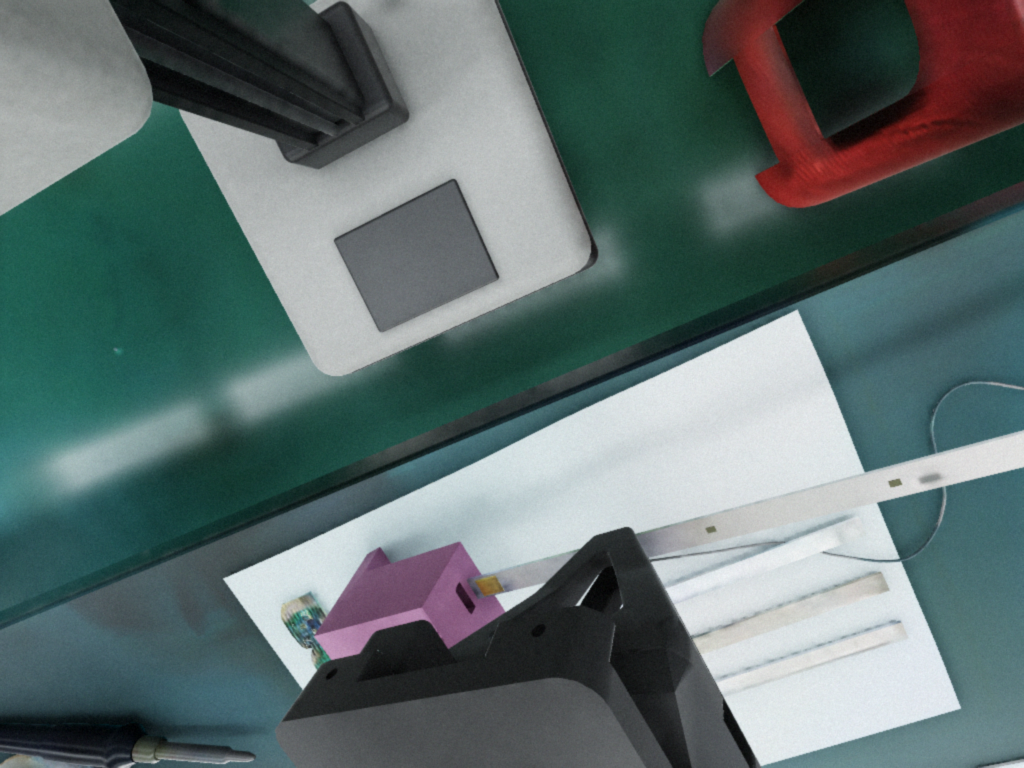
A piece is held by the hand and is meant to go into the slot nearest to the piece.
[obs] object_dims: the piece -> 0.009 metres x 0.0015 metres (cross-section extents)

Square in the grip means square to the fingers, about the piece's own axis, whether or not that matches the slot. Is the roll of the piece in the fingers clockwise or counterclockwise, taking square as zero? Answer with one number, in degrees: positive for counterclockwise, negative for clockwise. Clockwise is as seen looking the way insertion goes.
-1

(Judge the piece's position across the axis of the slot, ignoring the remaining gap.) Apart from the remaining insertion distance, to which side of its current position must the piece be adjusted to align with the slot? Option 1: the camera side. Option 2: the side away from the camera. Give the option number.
1

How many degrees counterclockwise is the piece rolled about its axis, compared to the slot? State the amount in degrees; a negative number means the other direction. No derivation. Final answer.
-1

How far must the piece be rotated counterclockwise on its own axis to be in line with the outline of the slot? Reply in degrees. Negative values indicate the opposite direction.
1

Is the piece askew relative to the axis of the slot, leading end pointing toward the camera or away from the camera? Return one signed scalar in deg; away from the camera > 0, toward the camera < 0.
0

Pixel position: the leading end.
(473, 588)

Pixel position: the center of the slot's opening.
(465, 598)

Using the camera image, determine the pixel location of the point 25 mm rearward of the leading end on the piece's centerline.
(527, 574)

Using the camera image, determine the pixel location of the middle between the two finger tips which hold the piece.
(620, 546)

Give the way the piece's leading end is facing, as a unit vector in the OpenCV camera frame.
[-0.82, 0.37, 0.44]

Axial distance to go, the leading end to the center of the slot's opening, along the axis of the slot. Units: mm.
0.5 mm

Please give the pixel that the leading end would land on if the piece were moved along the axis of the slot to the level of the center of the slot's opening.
(472, 589)

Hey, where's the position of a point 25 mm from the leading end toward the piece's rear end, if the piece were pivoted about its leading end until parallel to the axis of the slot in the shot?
(527, 574)
